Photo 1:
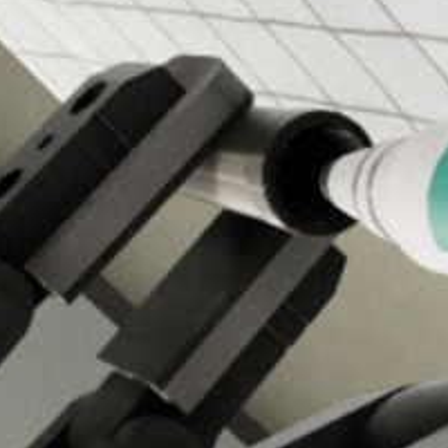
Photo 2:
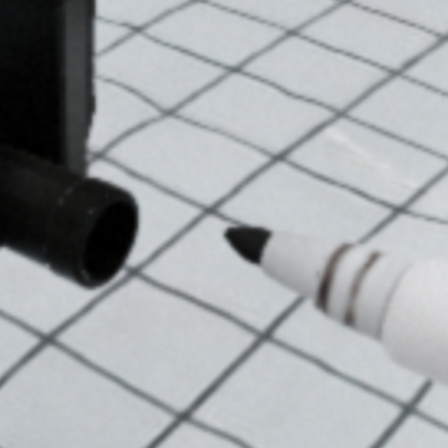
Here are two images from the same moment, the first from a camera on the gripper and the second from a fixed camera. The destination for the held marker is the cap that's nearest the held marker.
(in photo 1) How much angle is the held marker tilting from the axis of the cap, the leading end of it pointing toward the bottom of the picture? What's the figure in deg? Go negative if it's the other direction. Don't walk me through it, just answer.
+2
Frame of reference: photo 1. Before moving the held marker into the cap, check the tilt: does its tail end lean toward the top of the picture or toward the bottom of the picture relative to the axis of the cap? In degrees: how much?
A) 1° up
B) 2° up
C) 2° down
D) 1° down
B
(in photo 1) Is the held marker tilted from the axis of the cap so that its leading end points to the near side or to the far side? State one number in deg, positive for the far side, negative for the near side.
0
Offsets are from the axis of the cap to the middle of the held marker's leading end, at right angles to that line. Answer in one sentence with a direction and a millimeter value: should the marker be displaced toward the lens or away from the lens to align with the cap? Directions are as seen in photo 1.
It should be displaced 8 mm away from the lens.
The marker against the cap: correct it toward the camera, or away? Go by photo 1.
away
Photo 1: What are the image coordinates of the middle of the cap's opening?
(323, 174)
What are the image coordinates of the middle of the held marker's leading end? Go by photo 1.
(324, 179)
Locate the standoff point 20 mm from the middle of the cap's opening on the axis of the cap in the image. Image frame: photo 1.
(396, 188)
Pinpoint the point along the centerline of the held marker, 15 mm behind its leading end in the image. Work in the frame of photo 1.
(382, 186)
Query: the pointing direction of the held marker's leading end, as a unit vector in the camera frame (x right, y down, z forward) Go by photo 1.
[-0.52, -0.09, 0.85]
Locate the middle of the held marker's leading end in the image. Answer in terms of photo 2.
(225, 232)
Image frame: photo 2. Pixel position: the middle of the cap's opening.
(109, 240)
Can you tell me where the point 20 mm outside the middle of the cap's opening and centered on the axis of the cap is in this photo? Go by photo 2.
(218, 288)
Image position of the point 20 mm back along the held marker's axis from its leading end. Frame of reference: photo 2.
(344, 281)
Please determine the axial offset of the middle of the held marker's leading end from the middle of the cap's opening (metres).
0.017
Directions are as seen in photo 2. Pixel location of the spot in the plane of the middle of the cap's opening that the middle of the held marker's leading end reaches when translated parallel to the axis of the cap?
(134, 194)
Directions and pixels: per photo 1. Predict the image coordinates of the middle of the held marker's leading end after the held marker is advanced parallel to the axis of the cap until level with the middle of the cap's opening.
(266, 167)
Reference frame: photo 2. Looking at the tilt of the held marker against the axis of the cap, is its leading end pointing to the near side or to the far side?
near side
